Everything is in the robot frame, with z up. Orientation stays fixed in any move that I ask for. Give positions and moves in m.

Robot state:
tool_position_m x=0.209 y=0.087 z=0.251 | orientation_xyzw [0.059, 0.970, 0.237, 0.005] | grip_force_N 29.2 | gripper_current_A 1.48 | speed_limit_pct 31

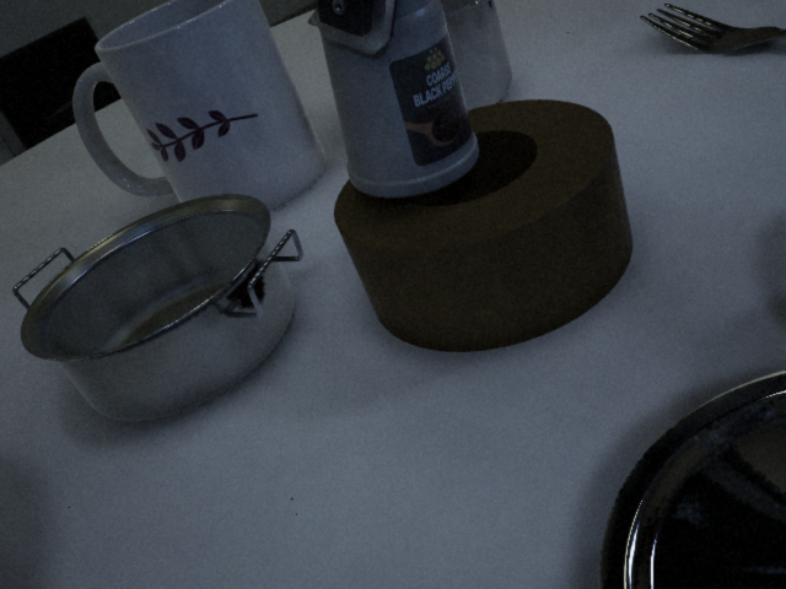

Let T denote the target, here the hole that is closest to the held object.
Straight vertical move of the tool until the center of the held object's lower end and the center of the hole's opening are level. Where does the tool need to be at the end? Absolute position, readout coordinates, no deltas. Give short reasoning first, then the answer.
Now at x=0.209 y=0.087 z=0.251
Move by x=0.000 y=0.000 z=-0.005
x: 0.209 + 0.000 = 0.209
y: 0.087 + 0.000 = 0.087
z: 0.251 - 0.005 = 0.246
So: x=0.209 y=0.087 z=0.246
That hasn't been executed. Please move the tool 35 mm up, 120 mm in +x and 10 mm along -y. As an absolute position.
x=0.329 y=0.077 z=0.286
